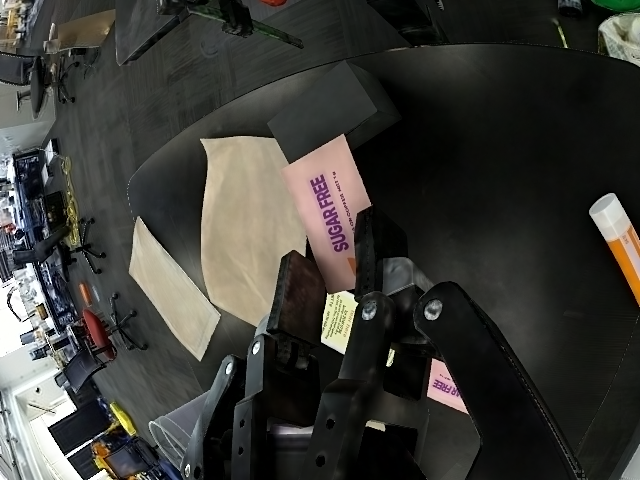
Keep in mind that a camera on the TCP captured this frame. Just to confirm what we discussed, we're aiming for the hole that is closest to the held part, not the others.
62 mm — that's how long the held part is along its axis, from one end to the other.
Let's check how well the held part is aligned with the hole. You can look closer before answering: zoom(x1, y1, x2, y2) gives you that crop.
zoom(140, 70, 400, 330)
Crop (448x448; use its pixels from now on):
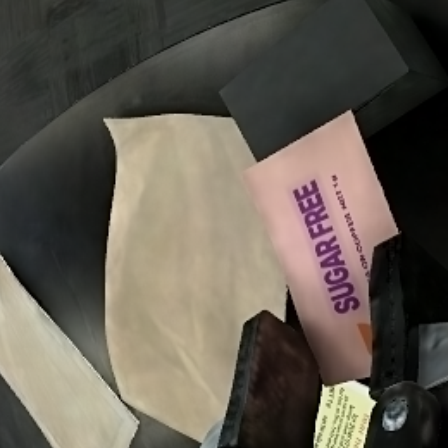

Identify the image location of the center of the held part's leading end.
[293, 141]

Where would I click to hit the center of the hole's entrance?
[337, 125]

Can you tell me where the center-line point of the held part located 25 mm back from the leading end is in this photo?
[329, 235]

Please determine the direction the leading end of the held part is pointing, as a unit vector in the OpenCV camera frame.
[-0.35, -0.94, 0.02]

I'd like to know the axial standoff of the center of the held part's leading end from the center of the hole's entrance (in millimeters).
4.5

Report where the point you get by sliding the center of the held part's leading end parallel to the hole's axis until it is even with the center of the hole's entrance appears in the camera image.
[285, 126]

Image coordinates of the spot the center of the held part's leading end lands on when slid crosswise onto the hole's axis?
[344, 138]

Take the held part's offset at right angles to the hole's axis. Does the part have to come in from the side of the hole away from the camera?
No

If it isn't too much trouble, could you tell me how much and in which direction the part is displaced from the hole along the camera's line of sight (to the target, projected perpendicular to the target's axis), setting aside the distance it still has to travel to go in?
25.4 mm toward the camera

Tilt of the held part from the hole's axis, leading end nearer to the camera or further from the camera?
further

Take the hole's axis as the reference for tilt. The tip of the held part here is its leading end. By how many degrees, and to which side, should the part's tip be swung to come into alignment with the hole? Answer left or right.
7 degrees, left

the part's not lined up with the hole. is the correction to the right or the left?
to the right
